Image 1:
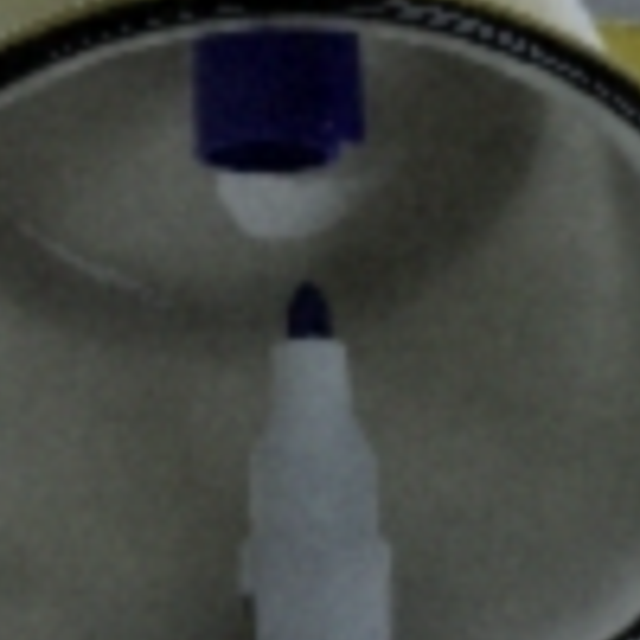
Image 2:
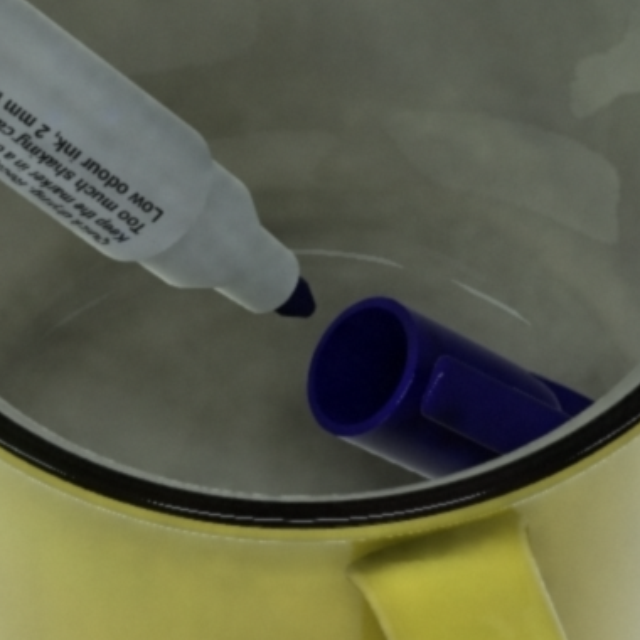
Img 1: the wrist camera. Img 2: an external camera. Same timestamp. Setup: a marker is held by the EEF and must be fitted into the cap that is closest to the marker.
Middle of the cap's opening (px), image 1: (266, 157)
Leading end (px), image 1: (307, 282)
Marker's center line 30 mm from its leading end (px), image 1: (316, 559)
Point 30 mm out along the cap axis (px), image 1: (273, 422)
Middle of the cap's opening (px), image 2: (360, 365)
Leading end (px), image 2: (310, 310)
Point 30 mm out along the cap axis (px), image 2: (164, 270)
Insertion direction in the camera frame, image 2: [0.68, 0.32, 0.66]
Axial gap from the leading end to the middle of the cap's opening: 15.6 mm
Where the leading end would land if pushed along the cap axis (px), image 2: (410, 360)
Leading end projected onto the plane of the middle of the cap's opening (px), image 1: (302, 142)
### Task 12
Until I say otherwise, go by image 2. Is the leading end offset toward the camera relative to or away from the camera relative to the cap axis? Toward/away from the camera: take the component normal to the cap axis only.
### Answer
Toward
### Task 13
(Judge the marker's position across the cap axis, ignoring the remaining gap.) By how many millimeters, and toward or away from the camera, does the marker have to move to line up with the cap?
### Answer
6.4 mm away from the camera.
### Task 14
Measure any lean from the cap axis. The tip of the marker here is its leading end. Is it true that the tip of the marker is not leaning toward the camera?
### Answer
Yes
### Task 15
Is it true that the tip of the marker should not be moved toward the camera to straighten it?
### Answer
No
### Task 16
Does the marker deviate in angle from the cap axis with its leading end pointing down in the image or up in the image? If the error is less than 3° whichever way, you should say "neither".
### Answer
Down
